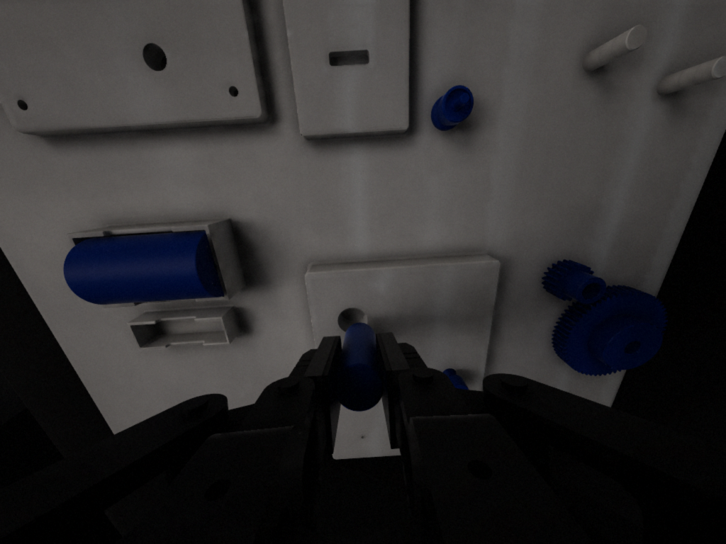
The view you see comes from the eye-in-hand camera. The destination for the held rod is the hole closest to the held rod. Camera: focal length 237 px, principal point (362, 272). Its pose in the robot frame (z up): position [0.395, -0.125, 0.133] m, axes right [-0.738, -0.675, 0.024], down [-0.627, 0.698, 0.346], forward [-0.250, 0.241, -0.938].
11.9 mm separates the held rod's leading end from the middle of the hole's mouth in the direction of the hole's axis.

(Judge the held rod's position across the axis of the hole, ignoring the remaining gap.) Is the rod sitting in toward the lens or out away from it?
out
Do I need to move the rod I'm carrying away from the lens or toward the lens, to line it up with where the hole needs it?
I need to move it toward the lens.
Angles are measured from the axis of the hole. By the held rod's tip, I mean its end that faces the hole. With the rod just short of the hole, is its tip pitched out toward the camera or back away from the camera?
Back away from the camera
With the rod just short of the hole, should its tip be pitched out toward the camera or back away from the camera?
Out toward the camera
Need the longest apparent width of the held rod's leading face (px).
30 px
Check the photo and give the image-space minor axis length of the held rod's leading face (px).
30 px
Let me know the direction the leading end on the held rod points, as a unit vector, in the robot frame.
[-0.21, 0.20, -0.96]
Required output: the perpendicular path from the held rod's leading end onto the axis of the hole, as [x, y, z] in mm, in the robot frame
[4.7, 0.9, 0.0]
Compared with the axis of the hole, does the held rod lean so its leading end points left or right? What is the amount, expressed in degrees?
Right, 1°
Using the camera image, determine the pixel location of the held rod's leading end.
(360, 337)
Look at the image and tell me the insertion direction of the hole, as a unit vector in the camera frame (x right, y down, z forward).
[-0.02, -0.35, 0.94]
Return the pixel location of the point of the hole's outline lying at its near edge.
(352, 308)
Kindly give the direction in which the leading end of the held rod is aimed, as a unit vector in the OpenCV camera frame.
[-0.01, -0.06, 1.00]
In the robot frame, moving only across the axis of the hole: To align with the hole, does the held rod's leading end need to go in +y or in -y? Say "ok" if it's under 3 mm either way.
ok
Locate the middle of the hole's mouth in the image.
(352, 321)
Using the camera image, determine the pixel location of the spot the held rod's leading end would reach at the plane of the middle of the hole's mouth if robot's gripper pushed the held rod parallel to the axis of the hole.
(359, 324)
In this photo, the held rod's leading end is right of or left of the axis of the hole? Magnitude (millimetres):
Right, 4.1 mm
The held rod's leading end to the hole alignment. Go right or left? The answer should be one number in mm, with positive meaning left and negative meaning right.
4.1
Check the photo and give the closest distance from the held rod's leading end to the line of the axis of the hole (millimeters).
4.8 mm
